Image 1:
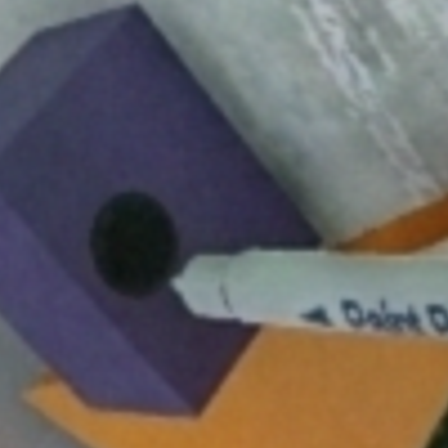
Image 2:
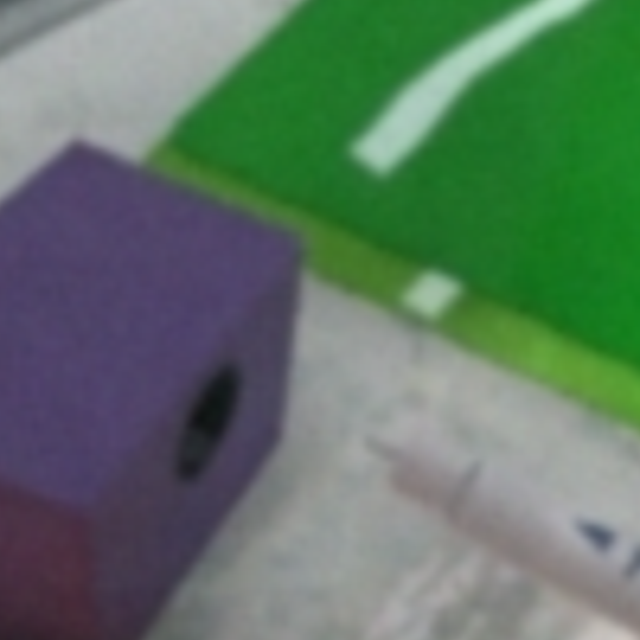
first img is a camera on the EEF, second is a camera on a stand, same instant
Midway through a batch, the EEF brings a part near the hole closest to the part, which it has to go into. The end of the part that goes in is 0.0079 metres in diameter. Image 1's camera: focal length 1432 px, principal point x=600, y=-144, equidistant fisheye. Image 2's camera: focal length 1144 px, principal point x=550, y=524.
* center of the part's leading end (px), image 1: x=176, y=282
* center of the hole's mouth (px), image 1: x=135, y=244
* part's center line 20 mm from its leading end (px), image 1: x=283, y=291
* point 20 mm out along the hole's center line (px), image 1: x=217, y=239
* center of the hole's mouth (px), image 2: x=209, y=422
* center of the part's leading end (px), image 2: x=365, y=434
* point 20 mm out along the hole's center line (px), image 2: x=363, y=488
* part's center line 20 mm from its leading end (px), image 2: x=517, y=519
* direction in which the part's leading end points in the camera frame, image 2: [-0.87, -0.48, 0.06]
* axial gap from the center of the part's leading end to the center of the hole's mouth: 18.8 mm
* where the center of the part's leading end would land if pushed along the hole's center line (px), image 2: x=213, y=370
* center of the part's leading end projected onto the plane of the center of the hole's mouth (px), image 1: x=100, y=284

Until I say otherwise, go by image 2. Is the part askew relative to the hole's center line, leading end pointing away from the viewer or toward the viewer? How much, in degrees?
4 deg away

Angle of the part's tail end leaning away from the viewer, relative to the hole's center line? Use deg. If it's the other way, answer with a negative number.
-4

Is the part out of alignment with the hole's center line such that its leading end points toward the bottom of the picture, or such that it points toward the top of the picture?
up

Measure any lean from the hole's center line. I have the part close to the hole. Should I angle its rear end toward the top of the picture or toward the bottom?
Top

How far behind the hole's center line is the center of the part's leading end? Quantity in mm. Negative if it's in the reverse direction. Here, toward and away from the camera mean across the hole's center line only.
-6.4

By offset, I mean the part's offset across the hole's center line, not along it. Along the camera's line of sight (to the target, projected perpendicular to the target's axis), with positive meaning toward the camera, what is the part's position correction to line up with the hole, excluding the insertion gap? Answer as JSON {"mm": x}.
{"mm": -6.4}
